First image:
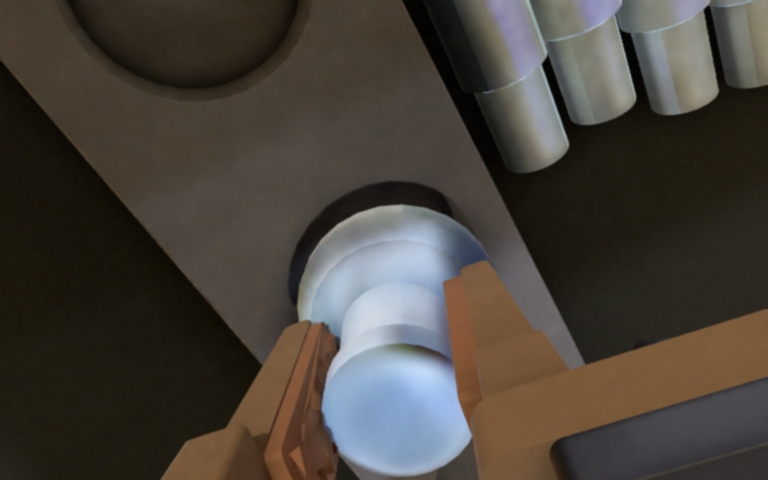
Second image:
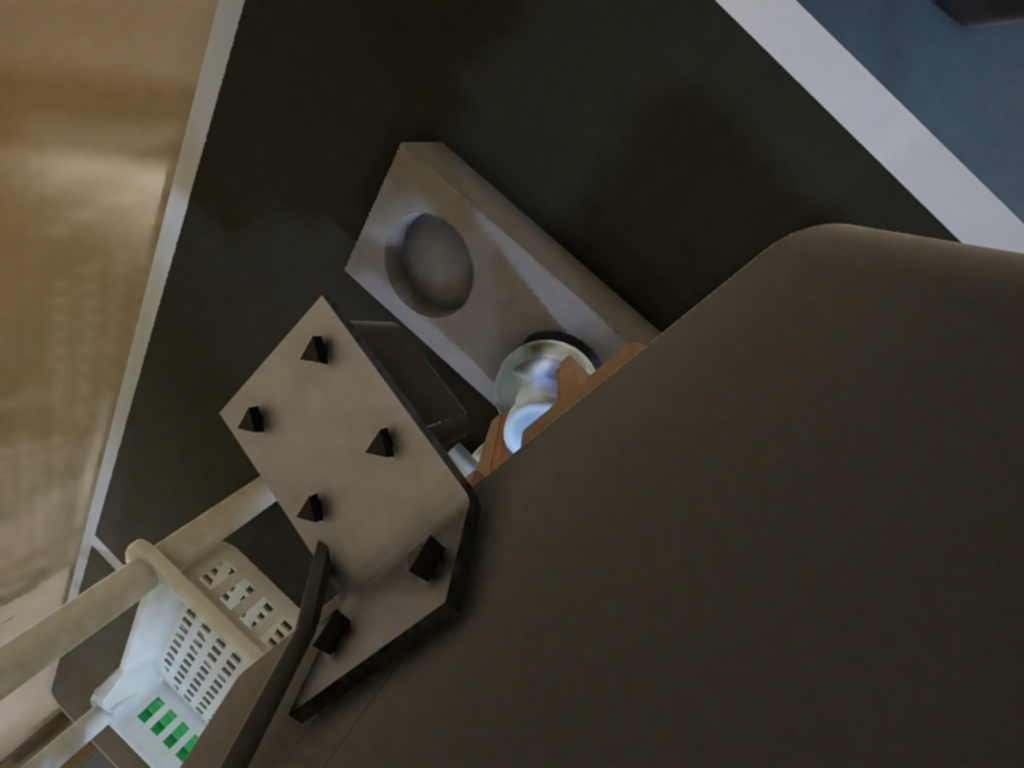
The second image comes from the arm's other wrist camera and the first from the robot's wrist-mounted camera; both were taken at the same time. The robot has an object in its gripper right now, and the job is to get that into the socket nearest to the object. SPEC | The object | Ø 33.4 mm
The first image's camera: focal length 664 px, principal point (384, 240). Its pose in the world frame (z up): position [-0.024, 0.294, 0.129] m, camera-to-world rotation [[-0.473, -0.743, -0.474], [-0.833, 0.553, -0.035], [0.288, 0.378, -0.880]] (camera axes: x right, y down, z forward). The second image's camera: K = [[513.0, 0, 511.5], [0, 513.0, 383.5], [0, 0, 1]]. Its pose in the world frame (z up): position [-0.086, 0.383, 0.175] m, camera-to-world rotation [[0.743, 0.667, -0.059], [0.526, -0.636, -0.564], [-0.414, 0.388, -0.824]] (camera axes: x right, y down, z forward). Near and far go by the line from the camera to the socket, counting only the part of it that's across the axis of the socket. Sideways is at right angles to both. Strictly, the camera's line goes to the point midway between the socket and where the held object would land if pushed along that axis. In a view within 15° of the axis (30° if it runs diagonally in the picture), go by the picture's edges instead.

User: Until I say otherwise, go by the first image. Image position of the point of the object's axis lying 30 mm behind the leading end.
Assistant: (399, 398)
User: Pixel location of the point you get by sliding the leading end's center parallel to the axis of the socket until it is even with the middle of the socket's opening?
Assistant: (384, 278)
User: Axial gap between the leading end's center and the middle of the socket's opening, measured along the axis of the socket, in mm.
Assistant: 8.3 mm
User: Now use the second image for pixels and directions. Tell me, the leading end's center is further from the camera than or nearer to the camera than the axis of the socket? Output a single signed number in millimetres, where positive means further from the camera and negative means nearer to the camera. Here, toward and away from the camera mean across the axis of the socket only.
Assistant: -0.5
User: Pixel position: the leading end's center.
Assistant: (546, 389)
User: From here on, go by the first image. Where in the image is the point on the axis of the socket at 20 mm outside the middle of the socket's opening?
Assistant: (424, 331)
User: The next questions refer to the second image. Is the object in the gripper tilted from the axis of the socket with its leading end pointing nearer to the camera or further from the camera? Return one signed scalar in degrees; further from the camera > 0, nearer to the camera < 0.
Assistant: +14
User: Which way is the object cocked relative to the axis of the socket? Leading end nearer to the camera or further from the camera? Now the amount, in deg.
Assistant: further, 14 degrees
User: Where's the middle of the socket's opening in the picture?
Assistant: (555, 381)
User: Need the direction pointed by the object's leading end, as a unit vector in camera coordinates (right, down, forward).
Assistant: [0.12, -0.35, 0.93]
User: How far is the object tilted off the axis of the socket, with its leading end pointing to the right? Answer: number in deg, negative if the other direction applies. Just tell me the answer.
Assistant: -12
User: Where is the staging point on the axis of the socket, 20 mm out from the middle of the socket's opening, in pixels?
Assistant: (532, 406)
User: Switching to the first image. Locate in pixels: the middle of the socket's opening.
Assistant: (387, 276)
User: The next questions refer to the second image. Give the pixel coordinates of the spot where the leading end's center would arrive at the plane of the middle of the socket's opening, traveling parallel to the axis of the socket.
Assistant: (555, 380)
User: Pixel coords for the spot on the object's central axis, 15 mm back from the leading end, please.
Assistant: (544, 408)
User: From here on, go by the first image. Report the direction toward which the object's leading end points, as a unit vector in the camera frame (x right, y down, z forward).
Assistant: [0.02, -0.34, 0.94]
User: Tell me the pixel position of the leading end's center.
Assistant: (399, 299)
